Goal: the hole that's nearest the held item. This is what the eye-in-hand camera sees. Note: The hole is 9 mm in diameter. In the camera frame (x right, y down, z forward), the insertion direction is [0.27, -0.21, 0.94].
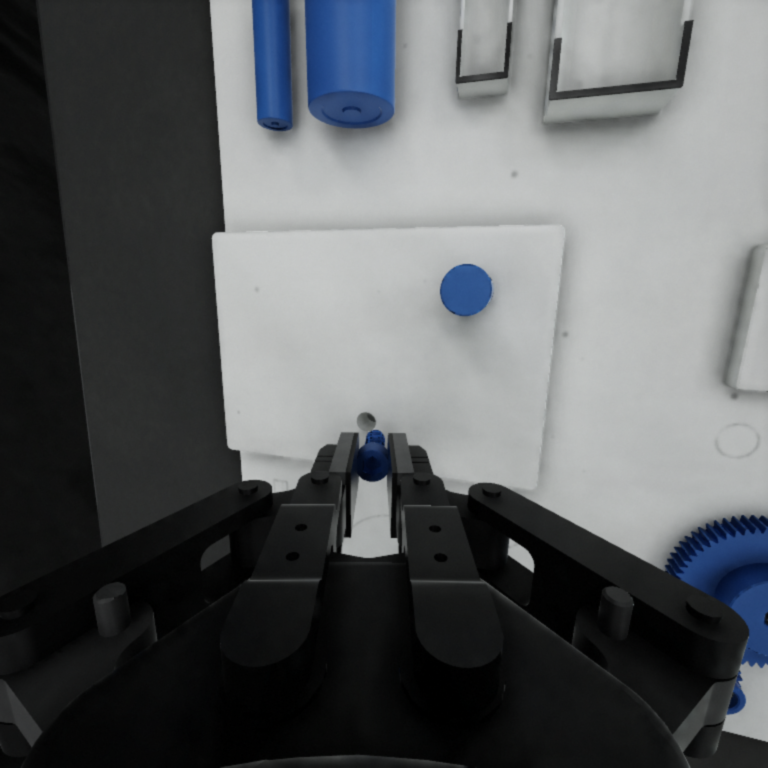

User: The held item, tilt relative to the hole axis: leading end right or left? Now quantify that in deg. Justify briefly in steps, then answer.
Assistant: Leading end at (375, 438)
20 mm back along its center line: (373, 457)
If it were straight, that would be at (360, 456)
The difference has a component of 12.2 px right
At about 2.49 px/mm, that's 12.2 / 2.49 = 4.9 mm
Its back end leans asin(4.9 / 20) = 14° that way, so its leading end points left
Answer: left, 14°
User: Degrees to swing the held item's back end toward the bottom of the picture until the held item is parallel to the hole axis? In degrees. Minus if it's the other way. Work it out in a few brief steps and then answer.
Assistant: Leading end at (375, 438)
20 mm back along its center line: (373, 457)
If it were straight, that would be at (360, 456)
The difference has a component of 0.4 px toward the bottom of the picture
At about 2.43 px/mm, that's 0.4 / 2.43 = 0.2 mm
Its back end leans asin(0.2 / 20) = 1° that way, so its leading end points toward the top of the picture
Answer: -1
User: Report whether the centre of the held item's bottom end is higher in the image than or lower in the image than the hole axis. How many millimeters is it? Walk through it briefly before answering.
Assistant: Leading end at (375, 438), hole at (366, 422)
Gap along the axis ≈ 8.9 mm
Pushed straight in, it lands at (381, 431)
Its miss has a component of 8.4 px toward the bottom of the picture
Scale that way ≈ 2.09 px/mm
Offset = 8.4 / 2.09 = 4.0 mm
Answer: lower, 4.0 mm
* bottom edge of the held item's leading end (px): (375, 447)
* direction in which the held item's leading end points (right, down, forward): [0.02, -0.23, 0.97]
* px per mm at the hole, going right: 2.1
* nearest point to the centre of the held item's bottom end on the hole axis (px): (359, 428)
